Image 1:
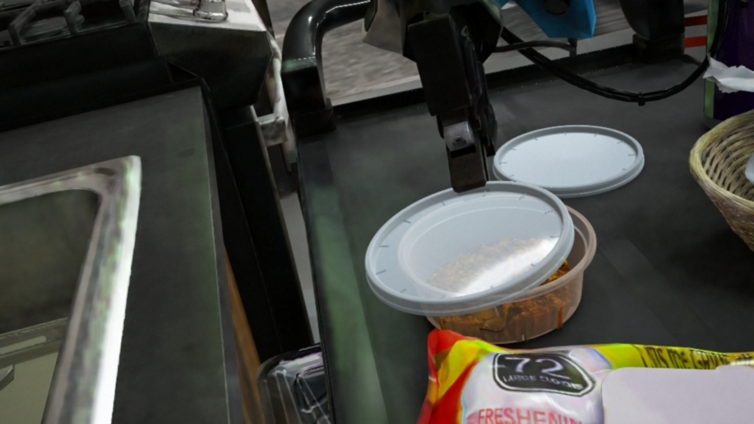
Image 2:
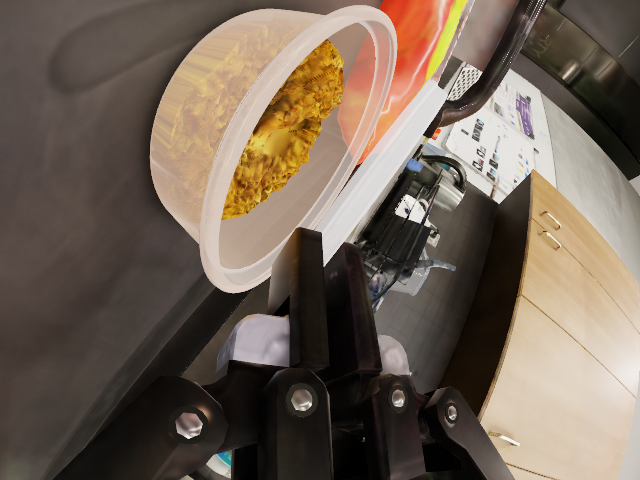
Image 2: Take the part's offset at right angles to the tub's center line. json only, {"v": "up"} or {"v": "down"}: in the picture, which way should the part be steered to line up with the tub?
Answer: {"v": "up"}

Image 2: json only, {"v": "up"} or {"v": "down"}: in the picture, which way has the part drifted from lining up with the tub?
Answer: {"v": "down"}

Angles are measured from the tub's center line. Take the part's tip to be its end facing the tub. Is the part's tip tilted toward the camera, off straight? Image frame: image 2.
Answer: Yes.

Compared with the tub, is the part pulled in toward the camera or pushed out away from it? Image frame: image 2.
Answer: Pushed out

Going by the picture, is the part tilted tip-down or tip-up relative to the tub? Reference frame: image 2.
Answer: tip-up
